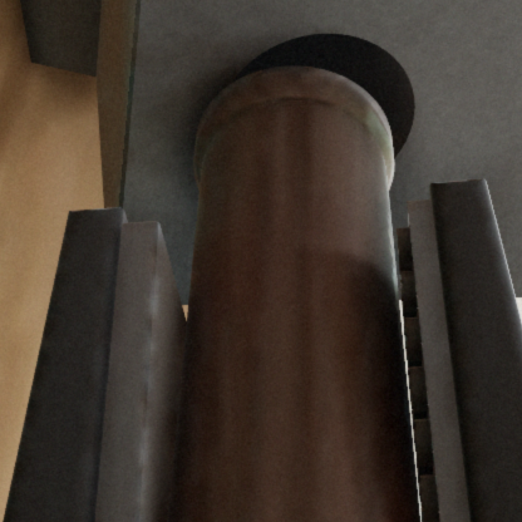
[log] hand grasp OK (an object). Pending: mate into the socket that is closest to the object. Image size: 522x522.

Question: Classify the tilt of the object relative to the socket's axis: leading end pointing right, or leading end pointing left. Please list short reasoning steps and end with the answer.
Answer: Leading end at (293,143)
30 mm back along its center line: (293,364)
If it were straight, that would be at (352,356)
The difference has a component of 59.0 px left
At about 11.69 px/mm, that's 59.0 / 11.69 = 5.0 mm
Its back end leans asin(5.0 / 30) = 10° that way, so its leading end points right
Answer: right
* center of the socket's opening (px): (316,119)
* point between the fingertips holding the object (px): (287,294)
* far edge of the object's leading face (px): (315,217)
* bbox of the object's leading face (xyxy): [196, 62, 391, 218]
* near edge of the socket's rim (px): (293,38)
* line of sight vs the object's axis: 38°
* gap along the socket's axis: 3.2 mm
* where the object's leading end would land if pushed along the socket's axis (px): (288,125)
